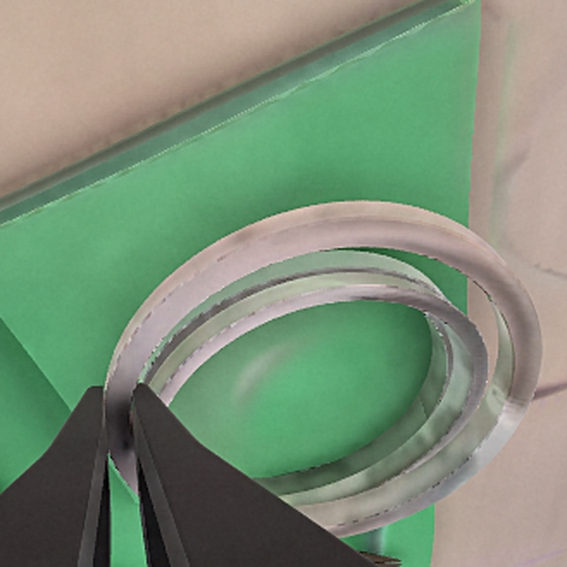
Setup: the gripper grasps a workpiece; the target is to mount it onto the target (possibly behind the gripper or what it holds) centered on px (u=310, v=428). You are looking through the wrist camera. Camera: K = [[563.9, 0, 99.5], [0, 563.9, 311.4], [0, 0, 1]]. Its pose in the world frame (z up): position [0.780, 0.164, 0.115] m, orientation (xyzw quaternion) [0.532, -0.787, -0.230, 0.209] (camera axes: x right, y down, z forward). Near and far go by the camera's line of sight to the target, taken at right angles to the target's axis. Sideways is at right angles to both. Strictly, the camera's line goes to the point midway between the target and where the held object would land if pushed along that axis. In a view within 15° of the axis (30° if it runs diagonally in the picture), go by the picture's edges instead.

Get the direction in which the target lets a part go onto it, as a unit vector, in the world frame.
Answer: [0.00, 0.00, -1.00]
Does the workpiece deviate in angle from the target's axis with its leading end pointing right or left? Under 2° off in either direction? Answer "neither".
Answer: neither
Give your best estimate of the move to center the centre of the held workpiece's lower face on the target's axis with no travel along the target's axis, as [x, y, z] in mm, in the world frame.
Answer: [-23.0, -0.4, 0.0]
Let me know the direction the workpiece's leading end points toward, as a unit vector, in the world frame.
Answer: [-0.06, -0.03, -1.00]
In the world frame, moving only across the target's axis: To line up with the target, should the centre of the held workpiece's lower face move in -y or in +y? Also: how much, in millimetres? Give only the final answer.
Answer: 0.4 mm -y
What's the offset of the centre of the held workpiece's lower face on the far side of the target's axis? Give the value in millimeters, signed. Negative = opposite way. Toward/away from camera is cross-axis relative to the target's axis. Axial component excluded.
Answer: -22.7
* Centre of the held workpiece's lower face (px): (311, 395)
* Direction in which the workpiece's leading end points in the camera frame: [-0.04, -0.55, 0.83]
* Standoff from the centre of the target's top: 9.5 mm
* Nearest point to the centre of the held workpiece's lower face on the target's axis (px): (325, 459)
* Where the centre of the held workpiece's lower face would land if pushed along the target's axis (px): (294, 365)
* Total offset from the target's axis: 23.0 mm
